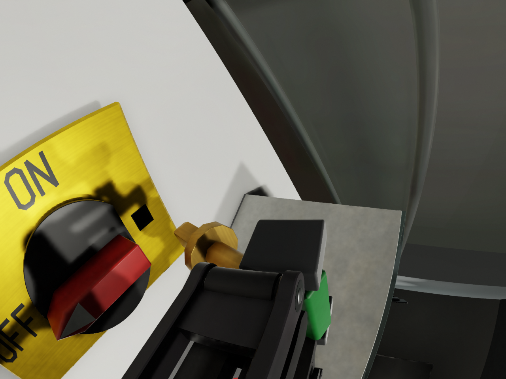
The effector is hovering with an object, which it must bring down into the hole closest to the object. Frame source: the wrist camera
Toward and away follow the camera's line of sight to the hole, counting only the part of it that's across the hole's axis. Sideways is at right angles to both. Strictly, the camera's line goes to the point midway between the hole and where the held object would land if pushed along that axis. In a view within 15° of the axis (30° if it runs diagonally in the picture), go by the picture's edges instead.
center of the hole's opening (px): (142,217)
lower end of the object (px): (182,231)
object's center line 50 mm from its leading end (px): (257,278)
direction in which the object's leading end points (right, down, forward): [-0.72, -0.20, 0.67]
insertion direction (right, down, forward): [-0.82, -0.08, 0.56]
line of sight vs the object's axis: 37°
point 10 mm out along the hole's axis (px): (151,220)
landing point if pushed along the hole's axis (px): (144,219)
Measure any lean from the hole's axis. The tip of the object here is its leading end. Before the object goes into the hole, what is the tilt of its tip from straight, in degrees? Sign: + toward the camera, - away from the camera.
-5°
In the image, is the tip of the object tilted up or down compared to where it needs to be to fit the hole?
up
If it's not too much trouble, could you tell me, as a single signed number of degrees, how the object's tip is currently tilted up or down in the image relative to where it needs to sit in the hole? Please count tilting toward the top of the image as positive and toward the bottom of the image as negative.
+10°
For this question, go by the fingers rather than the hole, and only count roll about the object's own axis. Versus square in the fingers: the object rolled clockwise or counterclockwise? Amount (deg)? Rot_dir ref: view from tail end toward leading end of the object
counterclockwise, 1°
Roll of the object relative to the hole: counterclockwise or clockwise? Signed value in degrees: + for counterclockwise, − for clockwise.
+5
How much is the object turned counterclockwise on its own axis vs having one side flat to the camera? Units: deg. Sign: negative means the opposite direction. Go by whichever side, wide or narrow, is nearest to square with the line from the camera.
-19
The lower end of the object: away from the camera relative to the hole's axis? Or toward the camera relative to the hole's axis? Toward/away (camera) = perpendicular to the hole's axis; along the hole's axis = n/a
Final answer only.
away
